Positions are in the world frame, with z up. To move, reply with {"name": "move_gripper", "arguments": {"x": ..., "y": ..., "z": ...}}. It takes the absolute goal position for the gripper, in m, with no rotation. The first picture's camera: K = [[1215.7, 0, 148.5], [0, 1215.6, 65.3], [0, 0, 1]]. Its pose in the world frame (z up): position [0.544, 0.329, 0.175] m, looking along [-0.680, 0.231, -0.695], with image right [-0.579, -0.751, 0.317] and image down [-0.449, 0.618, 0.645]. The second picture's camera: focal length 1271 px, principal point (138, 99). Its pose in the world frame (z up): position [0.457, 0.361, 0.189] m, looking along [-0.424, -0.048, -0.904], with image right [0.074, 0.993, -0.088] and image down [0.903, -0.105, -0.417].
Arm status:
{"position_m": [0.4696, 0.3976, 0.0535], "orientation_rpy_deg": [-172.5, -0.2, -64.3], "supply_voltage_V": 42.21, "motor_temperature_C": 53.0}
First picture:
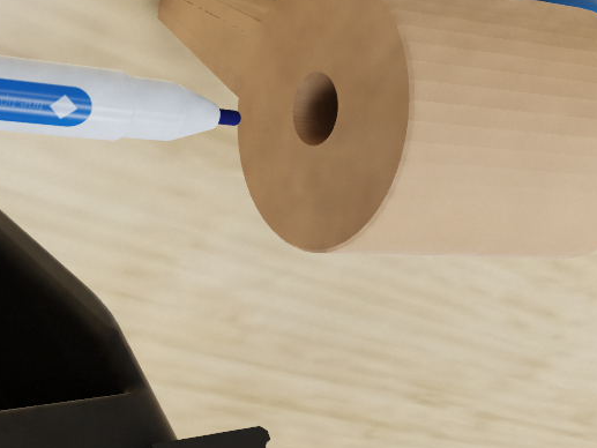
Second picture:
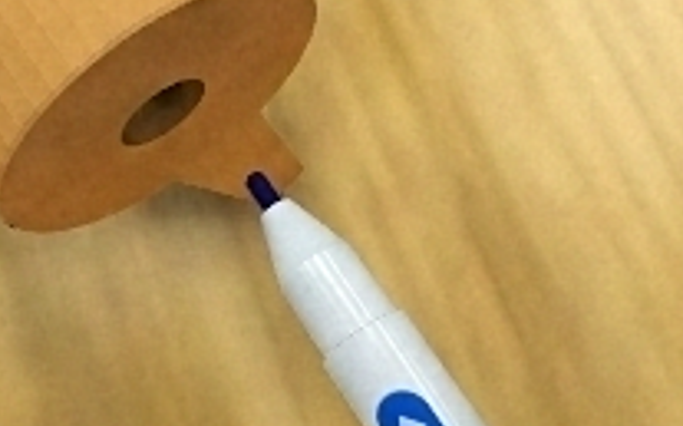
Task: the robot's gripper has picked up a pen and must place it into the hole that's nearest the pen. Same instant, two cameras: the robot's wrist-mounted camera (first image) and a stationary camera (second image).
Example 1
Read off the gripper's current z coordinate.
0.0535
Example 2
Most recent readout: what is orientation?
[-172.5, -0.2, -64.3]
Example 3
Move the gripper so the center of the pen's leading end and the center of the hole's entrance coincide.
{"name": "move_gripper", "arguments": {"x": 0.4614, "y": 0.3884, "z": 0.0544}}
